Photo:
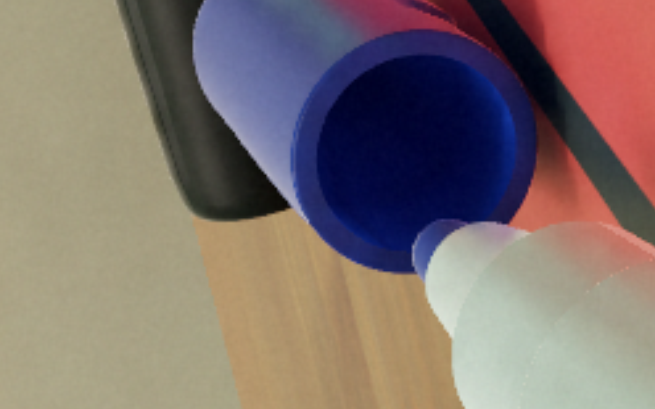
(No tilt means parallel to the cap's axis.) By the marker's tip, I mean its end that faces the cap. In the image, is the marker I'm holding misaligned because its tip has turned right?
No

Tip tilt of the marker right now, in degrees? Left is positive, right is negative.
+5°

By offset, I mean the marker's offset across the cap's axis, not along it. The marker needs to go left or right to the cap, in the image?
Right

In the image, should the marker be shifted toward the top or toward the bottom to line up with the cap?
Toward the top

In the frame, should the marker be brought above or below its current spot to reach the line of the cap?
Above

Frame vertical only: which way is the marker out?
Toward the bottom
